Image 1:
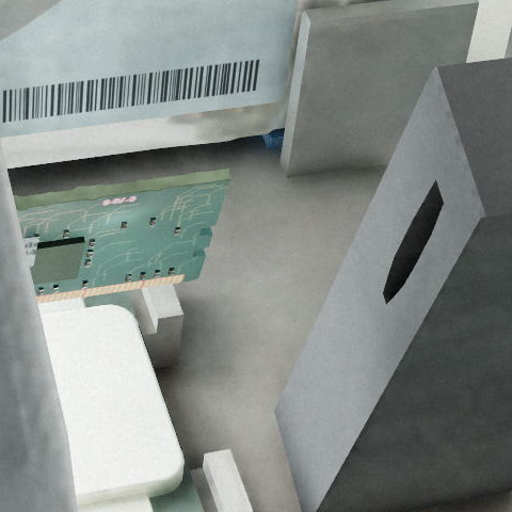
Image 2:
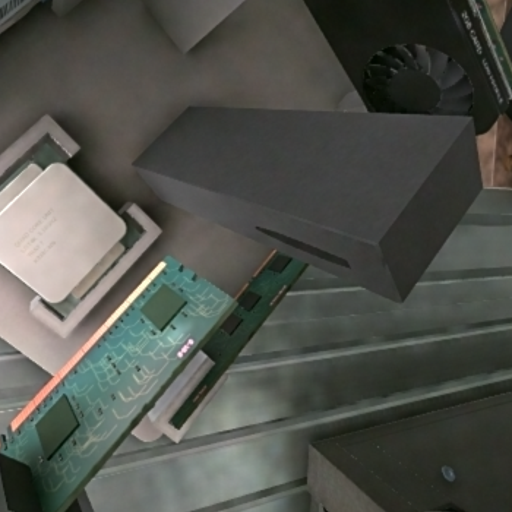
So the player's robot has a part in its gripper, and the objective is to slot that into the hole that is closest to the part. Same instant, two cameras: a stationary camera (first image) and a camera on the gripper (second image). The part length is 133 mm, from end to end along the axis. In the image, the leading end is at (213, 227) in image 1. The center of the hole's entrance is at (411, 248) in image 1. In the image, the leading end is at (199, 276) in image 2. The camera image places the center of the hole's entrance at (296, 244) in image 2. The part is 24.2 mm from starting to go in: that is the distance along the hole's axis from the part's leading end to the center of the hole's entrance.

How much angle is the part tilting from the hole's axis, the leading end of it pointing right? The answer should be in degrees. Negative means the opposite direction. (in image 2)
0.7

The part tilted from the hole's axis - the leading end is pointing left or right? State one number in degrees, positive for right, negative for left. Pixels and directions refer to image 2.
0.7

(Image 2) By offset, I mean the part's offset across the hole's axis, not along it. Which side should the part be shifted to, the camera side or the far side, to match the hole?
The far side, 2.5 mm.

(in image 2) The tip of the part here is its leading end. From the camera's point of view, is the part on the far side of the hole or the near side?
The near side
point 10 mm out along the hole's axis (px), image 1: (342, 258)
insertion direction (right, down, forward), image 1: [0.94, -0.14, 0.32]
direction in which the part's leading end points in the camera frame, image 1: [0.94, -0.14, 0.31]
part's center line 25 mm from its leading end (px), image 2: (130, 353)
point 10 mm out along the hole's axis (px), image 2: (274, 272)
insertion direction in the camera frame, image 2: [0.66, -0.72, 0.22]
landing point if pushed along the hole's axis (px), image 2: (257, 208)
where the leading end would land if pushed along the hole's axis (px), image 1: (375, 203)
